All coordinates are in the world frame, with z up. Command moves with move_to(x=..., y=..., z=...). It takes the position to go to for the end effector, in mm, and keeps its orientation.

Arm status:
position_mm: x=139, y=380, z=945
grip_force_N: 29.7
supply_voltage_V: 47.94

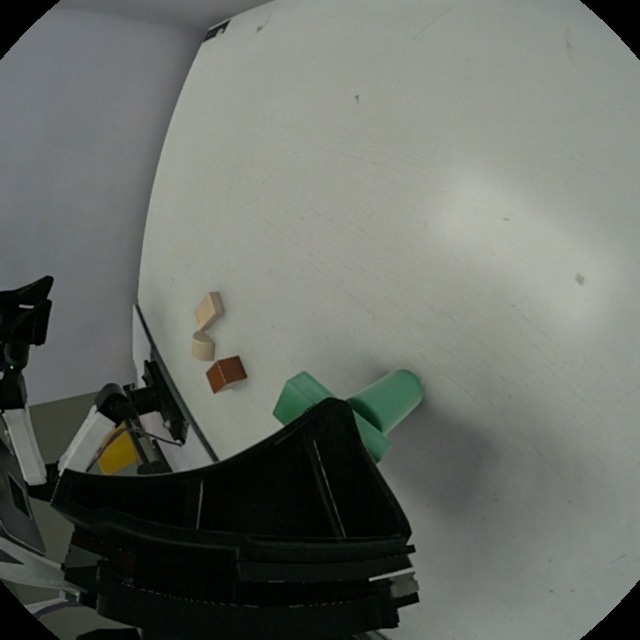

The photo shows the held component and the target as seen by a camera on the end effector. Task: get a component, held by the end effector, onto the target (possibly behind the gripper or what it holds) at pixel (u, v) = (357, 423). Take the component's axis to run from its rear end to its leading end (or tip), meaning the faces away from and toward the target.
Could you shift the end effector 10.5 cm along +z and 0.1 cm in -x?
move_to(x=138, y=380, z=1050)

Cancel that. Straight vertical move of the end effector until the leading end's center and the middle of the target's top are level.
move_to(x=139, y=380, z=935)
